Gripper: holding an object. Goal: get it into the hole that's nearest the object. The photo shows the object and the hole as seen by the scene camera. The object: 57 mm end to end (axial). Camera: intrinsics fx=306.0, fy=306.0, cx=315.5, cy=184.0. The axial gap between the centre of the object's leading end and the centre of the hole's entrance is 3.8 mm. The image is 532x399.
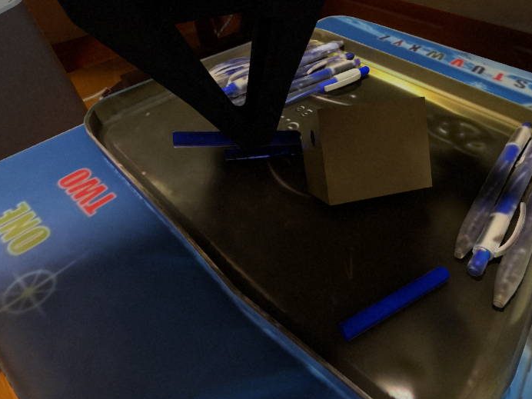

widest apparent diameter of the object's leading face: 13 px
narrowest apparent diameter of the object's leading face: 4 px
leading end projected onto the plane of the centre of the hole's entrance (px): (307, 136)
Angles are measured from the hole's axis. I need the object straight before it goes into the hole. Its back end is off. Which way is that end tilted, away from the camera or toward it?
Toward the camera.
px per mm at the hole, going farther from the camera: 0.5
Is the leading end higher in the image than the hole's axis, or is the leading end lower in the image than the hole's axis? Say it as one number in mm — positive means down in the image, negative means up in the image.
-1.3
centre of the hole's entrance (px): (312, 138)
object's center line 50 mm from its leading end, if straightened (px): (193, 151)
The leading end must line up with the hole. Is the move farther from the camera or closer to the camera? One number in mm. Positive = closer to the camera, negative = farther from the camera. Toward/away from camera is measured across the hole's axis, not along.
9.9
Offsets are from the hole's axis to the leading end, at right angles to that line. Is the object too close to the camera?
No.
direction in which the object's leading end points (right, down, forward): [0.94, -0.07, 0.33]
